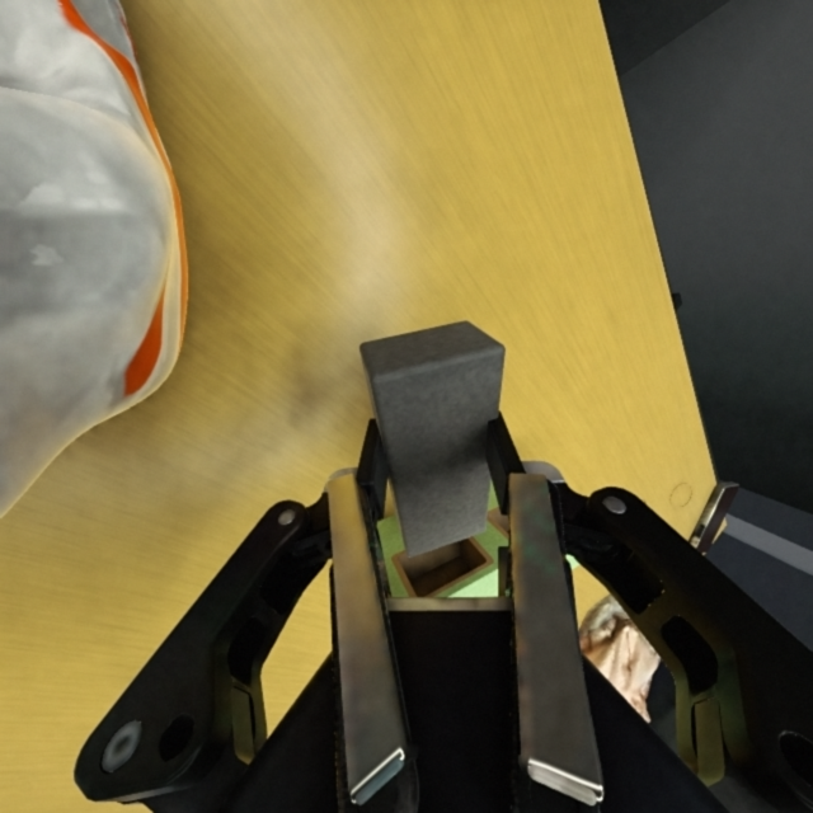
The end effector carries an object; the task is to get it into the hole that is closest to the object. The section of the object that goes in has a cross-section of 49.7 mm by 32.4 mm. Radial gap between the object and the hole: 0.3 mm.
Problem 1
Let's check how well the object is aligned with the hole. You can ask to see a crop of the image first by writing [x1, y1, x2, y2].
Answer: [240, 260, 650, 670]
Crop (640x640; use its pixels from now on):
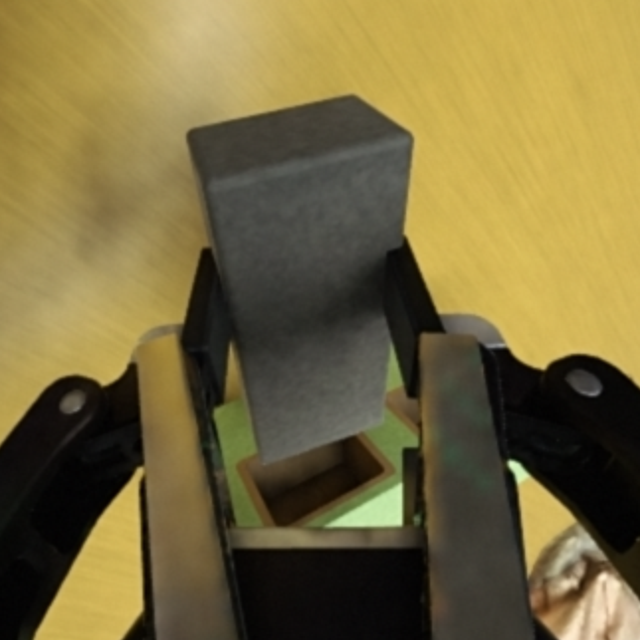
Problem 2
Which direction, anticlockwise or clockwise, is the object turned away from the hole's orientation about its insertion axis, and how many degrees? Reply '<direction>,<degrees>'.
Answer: clockwise,10.9
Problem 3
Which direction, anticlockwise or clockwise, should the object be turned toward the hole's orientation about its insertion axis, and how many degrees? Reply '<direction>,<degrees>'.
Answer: anticlockwise,10.9
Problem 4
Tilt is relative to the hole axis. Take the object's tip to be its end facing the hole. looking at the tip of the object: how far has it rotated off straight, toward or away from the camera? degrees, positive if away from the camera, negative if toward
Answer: +14.8°
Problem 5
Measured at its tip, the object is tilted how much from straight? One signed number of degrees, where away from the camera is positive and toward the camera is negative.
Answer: +14.8°
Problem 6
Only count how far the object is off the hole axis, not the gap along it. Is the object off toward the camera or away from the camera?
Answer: away from the camera
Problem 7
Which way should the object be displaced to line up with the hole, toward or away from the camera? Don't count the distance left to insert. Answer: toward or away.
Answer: toward
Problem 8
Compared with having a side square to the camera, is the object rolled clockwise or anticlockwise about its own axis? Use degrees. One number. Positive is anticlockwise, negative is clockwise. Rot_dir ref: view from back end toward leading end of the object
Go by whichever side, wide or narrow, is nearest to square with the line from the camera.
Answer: +16.2
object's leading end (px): [310, 409]
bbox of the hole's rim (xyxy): [244, 418, 387, 531]
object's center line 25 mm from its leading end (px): [306, 371]
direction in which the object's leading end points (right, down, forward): [0.11, 0.80, 0.58]
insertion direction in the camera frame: [0.11, 0.93, 0.36]
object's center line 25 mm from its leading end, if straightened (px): [305, 358]
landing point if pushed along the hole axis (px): [314, 462]
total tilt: 14.8°
